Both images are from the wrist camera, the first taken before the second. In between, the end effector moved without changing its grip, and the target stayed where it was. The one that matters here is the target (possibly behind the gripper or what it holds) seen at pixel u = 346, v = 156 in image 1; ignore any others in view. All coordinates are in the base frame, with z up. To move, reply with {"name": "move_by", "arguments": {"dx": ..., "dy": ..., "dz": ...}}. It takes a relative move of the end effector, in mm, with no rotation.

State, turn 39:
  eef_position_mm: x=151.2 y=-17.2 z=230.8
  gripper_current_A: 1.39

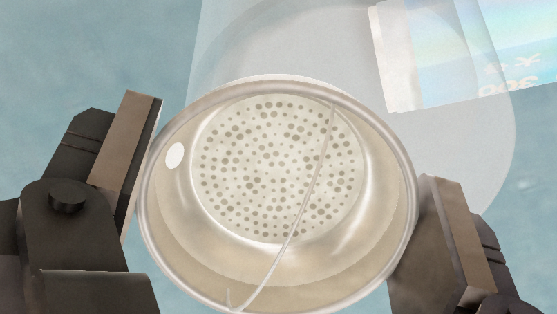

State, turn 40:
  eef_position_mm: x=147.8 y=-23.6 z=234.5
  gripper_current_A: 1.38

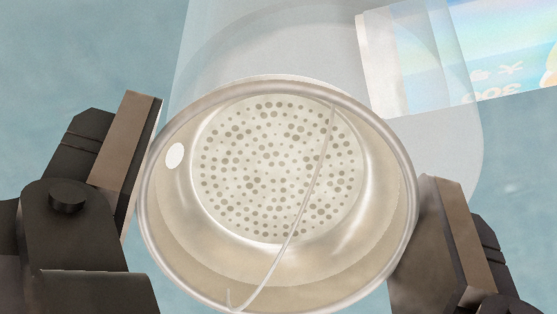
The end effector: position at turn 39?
x=151.2 y=-17.2 z=230.8
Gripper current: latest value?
1.38 A
